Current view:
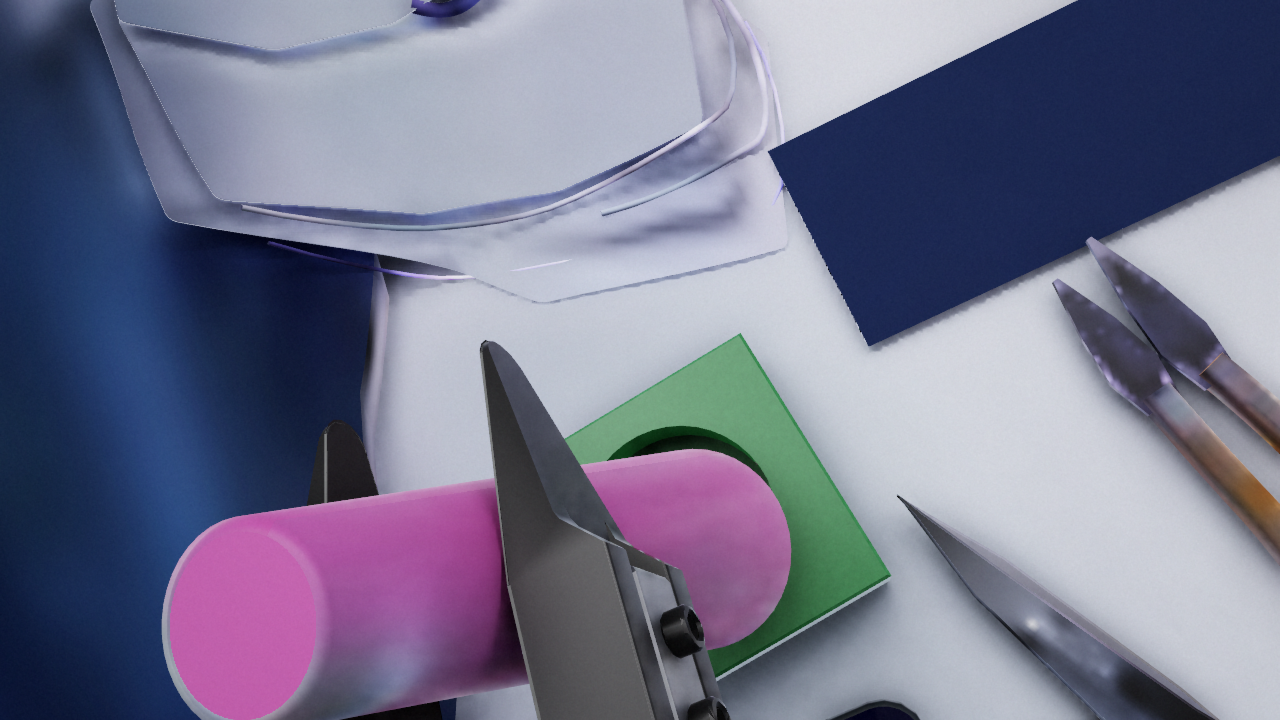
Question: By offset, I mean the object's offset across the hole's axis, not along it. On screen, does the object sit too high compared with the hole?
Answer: No
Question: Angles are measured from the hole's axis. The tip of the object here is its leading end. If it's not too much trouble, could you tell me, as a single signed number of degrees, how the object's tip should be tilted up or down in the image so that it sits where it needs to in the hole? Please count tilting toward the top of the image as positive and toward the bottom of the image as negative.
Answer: -7.0°
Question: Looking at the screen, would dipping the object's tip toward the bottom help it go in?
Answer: Yes
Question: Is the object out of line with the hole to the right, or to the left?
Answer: right
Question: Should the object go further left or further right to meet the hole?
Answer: left
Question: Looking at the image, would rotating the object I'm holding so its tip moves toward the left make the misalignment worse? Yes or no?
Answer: No
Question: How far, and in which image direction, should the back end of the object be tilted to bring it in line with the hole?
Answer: 9.3° to the right
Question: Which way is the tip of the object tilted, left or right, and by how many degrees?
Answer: Right, 9.3 degrees
